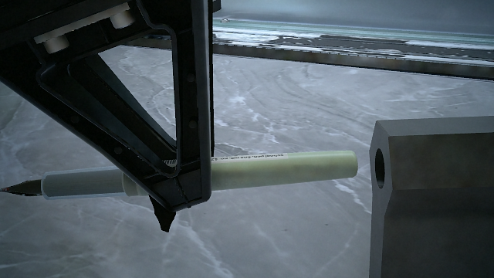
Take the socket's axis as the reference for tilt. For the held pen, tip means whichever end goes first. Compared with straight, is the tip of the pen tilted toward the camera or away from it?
The tip is tilted 2° away from the camera.
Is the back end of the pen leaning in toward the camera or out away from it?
toward
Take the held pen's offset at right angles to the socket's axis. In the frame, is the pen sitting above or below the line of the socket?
Above
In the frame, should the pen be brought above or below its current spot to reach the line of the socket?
Below
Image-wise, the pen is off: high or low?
High
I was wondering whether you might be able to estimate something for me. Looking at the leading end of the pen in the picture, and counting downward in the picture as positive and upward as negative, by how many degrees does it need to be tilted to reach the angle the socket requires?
+2°
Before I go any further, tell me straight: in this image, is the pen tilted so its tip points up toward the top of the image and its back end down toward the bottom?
Yes
